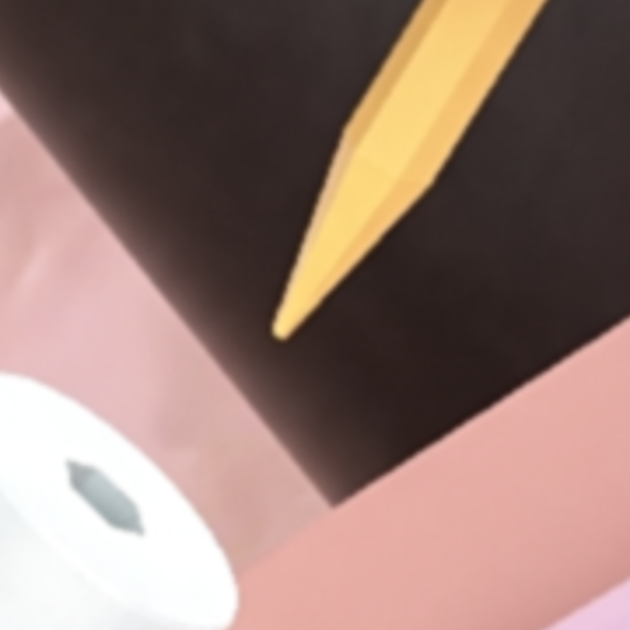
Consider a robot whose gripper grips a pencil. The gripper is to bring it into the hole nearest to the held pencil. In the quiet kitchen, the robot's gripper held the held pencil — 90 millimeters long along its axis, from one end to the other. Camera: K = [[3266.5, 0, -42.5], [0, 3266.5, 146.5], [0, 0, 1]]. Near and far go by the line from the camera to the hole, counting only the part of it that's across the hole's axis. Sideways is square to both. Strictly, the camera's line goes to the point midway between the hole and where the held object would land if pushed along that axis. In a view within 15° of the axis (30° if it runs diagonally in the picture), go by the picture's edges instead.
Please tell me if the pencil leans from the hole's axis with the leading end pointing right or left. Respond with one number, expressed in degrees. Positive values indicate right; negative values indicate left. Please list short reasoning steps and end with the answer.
Leading end at [278, 333]
20 mm back along its center line: [435, 78]
If it were straight, that would be at [487, 109]
The difference has a component of 59.0 px left
At about 16.04 px/mm, that's 59.0 / 16.04 = 3.7 mm
Its tail end leans asin(3.7 / 20) = 11° that way, so its leading end points right
Answer: 11

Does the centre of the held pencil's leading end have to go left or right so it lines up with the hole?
Left

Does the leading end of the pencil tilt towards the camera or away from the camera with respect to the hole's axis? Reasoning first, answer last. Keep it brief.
If it were straight, the pencil would be seen about 74° from end-on
It's seen about 70° from end-on
Its tail end leans 74 - 70 = 4° towards the camera, so its leading end points away from the camera
Answer: Away

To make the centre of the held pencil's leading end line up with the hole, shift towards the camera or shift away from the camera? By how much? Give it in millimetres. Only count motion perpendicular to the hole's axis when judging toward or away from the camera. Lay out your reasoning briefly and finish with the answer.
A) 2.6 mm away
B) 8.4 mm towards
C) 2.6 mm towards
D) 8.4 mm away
Leading end at [278, 333], hole at [105, 497]
Gap along the axis ≈ 17.3 mm
Pushed straight in, it lands at [107, 517]
Its miss has a component of 13.5 px towards the camera
Scale that way ≈ 5.23 px/mm
Offset = 13.5 / 5.23 = 2.6 mm
Answer: A

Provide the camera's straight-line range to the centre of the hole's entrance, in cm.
22.0 cm

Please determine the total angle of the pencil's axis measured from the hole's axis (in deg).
12°
